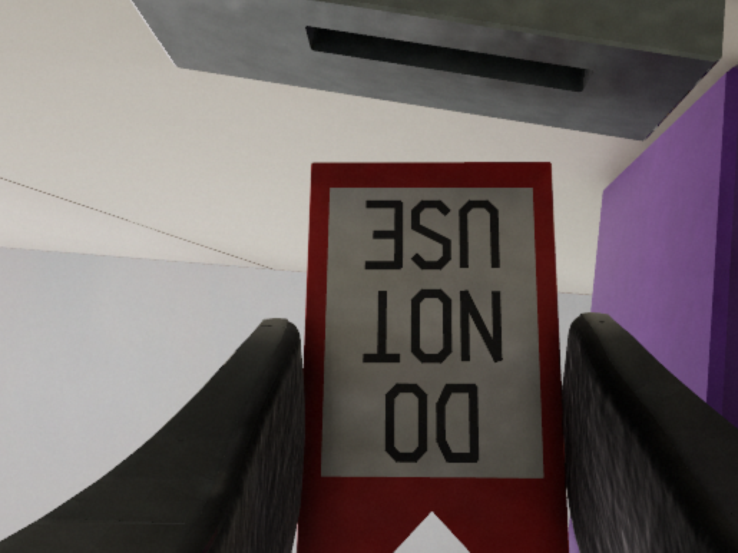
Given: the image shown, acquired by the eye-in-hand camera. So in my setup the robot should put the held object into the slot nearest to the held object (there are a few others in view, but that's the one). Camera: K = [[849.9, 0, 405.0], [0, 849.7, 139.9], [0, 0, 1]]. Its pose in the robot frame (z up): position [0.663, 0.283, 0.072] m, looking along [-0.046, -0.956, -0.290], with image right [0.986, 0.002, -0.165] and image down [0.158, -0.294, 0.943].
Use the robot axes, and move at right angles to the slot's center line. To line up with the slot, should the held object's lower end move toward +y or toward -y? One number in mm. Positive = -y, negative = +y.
-14.5

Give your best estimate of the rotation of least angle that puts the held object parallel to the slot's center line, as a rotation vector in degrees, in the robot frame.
[-1, -9, 0]

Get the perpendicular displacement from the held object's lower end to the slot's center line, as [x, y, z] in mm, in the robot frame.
[0.0, 14.5, 0.0]

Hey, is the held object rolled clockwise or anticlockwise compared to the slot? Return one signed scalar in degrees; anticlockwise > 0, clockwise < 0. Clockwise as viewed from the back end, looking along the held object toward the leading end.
2

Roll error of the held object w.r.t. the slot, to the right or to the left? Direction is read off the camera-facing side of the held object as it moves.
Left

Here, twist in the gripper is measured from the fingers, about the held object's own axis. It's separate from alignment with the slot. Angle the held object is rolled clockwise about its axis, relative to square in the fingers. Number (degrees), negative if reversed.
-1

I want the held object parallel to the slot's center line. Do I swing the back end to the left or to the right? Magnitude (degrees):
9° left

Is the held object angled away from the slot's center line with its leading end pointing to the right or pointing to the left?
Left

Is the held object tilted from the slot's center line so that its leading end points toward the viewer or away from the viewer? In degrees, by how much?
0°

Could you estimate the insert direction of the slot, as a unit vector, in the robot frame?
[0.00, 0.00, -1.00]

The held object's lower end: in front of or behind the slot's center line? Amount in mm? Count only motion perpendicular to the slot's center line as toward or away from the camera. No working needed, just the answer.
14.5 mm behind

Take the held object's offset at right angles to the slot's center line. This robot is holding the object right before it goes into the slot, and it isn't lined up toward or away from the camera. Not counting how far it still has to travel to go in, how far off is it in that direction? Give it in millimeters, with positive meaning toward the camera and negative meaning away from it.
-14.5 mm
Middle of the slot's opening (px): (446, 59)
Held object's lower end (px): (430, 165)
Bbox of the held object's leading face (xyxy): [310, 161, 551, 170]
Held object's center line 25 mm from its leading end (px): (431, 334)
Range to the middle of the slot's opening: 11.9 cm
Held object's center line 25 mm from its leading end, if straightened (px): (403, 331)
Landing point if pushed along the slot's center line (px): (442, 95)
